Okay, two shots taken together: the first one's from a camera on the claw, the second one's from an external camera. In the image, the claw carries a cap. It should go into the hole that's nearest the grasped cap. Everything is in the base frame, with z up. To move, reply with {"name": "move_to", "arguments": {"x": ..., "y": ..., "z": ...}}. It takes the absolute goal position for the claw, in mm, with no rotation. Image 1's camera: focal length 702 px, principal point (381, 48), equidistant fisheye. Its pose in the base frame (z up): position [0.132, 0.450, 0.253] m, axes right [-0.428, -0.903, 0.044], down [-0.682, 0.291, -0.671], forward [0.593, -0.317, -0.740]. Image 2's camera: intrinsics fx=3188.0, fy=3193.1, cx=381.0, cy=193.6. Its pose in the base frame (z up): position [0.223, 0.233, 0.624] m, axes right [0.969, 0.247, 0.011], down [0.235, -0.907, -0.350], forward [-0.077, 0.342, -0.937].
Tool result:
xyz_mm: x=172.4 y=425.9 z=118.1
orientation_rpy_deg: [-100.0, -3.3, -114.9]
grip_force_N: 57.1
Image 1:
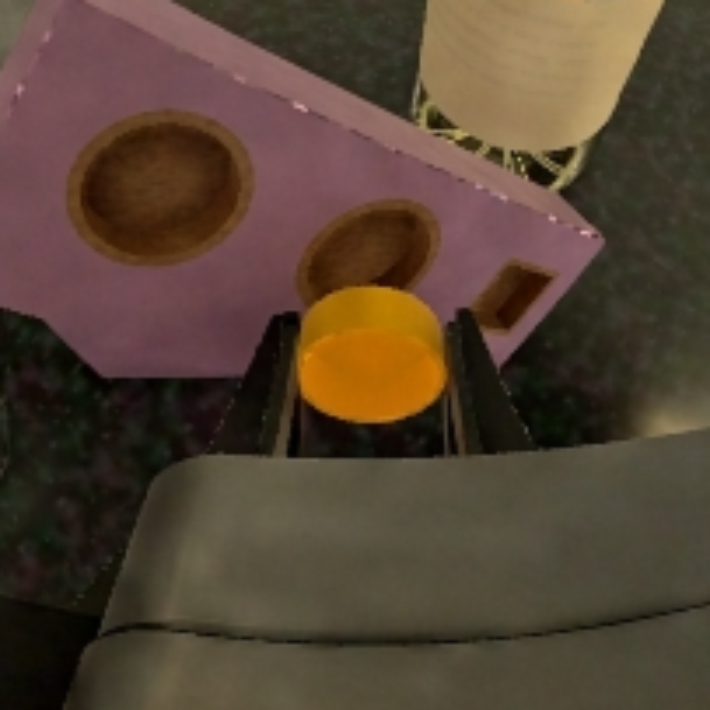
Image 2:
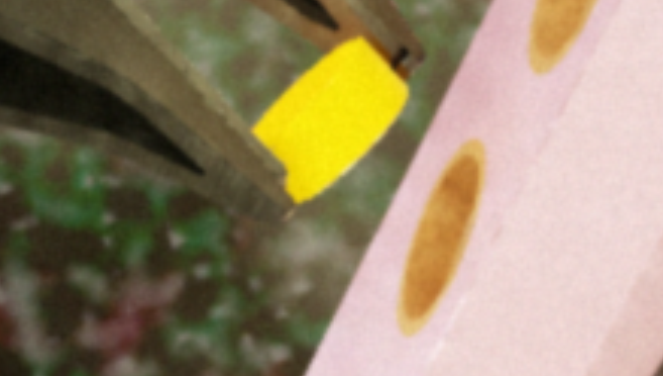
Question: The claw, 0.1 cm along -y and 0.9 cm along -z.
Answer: {"name": "move_to", "arguments": {"x": 172.4, "y": 424.9, "z": 109.1}}
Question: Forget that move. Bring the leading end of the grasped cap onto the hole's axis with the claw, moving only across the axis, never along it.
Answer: {"name": "move_to", "arguments": {"x": 171.8, "y": 417.1, "z": 116.3}}
